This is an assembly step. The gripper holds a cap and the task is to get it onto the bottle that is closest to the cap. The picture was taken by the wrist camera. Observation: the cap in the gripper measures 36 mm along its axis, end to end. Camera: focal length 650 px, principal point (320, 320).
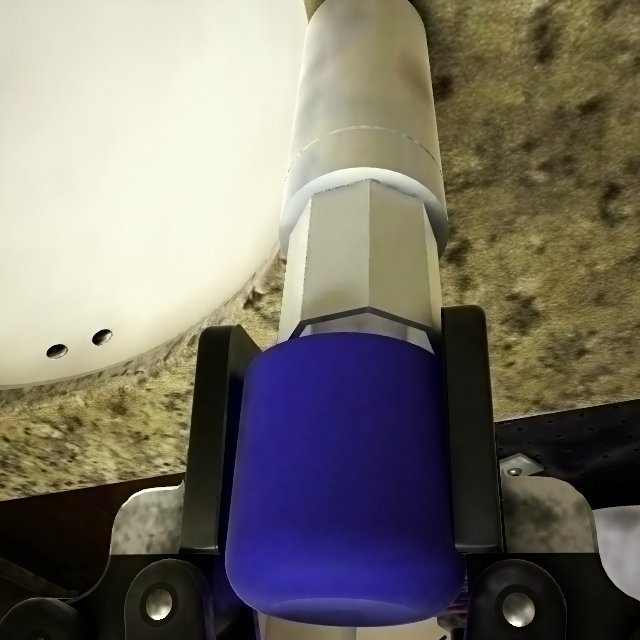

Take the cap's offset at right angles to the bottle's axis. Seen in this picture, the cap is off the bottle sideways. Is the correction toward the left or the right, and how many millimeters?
Toward the right, 2.2 mm

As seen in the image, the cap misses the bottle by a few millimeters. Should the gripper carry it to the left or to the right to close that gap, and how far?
To the right, 2.2 mm

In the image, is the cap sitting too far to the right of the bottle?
No

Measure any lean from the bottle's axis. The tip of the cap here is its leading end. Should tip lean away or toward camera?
away

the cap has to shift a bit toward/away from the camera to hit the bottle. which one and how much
toward, 1.5 mm

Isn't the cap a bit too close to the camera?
No

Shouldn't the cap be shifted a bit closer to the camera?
Yes
